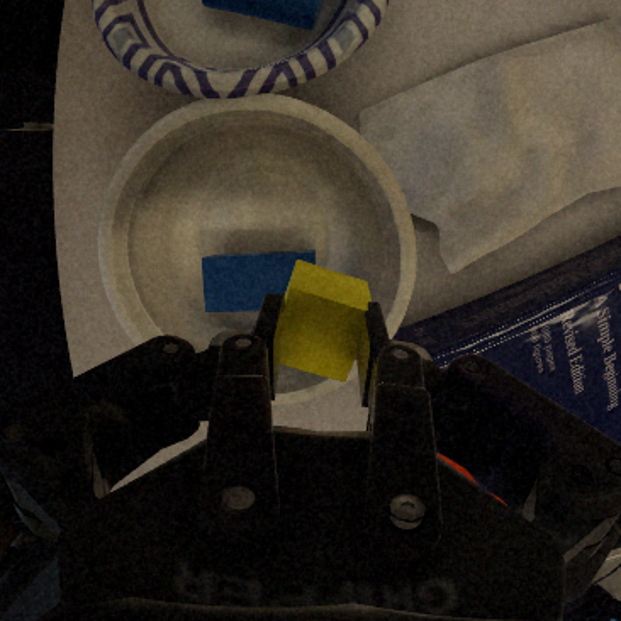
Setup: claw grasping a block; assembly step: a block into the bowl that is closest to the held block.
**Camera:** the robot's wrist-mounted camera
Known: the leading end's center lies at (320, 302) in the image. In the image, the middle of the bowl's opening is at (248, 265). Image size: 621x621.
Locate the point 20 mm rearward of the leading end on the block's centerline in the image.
(319, 324)

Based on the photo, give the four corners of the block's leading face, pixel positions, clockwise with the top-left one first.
(297, 258), (367, 281), (342, 343), (275, 322)

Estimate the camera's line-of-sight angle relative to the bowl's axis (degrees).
19

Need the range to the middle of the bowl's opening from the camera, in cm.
19.8 cm

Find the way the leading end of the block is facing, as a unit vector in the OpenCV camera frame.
[0.02, -0.29, 0.96]

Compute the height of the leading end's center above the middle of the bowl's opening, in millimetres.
23.2

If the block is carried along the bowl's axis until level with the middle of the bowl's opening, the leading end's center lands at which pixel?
(320, 283)

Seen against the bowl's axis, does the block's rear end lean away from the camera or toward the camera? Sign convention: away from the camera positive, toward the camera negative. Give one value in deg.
2

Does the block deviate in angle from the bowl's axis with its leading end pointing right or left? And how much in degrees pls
0°

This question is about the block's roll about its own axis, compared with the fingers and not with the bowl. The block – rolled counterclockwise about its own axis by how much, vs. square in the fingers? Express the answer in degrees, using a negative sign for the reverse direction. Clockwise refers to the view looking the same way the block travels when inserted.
-15

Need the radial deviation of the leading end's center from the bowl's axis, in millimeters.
34.4
